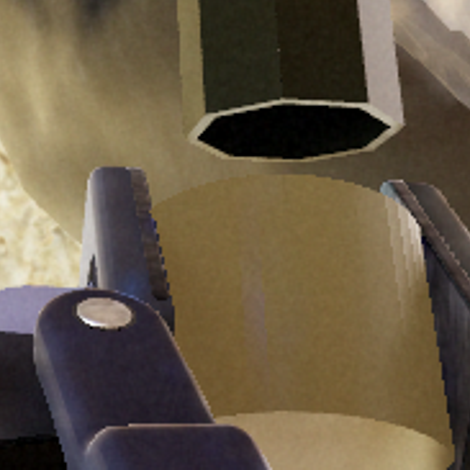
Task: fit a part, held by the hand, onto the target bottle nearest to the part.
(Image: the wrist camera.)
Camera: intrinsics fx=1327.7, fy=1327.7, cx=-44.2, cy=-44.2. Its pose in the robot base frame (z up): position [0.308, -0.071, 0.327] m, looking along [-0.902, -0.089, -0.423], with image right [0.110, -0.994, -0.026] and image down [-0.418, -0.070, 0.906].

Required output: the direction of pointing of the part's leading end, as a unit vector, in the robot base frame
[-0.23, -0.08, -0.97]

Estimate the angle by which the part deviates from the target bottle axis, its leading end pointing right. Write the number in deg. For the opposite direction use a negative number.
0

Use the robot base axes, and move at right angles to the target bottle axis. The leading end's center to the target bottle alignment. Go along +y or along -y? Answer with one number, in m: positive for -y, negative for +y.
0.0065

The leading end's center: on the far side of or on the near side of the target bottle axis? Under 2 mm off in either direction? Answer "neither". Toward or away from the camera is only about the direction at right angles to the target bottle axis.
Near side

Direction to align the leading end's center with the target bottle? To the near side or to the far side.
Far side

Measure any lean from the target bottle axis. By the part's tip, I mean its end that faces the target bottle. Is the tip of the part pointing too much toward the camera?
No

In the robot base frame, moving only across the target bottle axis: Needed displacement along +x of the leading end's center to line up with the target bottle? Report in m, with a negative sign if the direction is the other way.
-0.0082

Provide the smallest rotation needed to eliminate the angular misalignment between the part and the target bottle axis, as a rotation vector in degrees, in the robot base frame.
[4, -13, 0]
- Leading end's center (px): x=272, y=241
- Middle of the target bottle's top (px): x=292, y=133
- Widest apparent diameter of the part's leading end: 289 px
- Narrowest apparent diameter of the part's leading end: 132 px
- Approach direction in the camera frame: [0.03, -0.91, 0.42]
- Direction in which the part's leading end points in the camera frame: [0.08, -0.78, 0.63]
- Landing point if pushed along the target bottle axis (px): x=262, y=109
